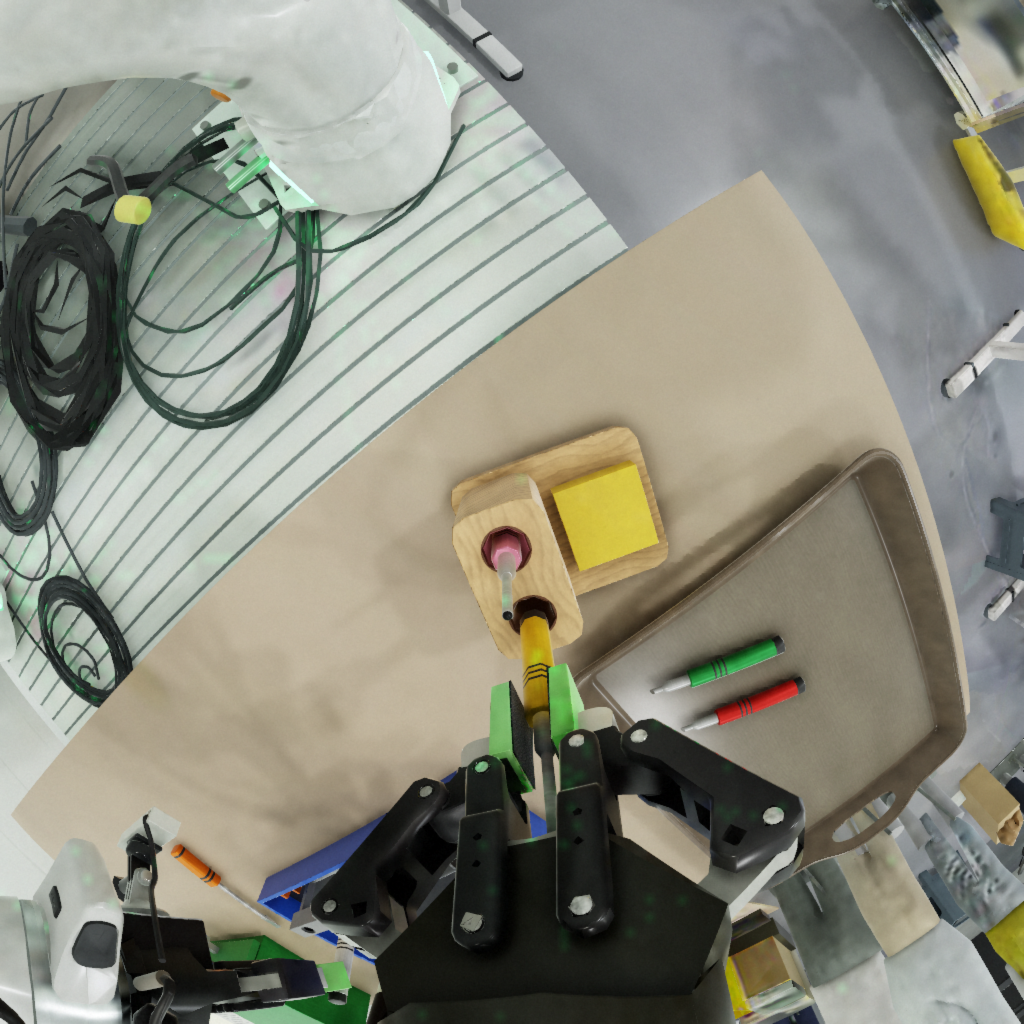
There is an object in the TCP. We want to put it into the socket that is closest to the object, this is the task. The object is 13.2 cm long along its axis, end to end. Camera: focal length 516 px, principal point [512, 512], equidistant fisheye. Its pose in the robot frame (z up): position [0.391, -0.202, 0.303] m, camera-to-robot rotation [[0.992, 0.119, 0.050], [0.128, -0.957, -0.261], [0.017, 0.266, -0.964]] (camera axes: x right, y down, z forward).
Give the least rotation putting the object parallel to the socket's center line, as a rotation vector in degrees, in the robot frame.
[-2, 0, 0]
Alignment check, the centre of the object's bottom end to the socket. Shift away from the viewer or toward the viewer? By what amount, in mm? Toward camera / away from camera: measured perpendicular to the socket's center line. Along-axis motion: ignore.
0 mm
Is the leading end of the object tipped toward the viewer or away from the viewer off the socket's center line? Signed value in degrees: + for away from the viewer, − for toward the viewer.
-2
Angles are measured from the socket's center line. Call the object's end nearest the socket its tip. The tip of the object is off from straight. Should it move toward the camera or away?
away
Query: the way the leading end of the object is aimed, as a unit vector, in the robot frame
[0.00, 0.04, -1.00]
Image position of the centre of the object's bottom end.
[533, 620]
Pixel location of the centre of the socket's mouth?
[532, 617]
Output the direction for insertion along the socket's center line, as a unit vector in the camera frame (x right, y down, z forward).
[-0.02, -0.27, 0.96]
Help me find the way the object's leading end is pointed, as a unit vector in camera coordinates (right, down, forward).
[-0.01, -0.31, 0.95]
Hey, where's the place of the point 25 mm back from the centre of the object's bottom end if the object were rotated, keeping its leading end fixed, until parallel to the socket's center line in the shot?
[536, 645]
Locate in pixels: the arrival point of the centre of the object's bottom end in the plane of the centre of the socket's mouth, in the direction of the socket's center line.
[533, 617]
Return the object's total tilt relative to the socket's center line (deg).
2
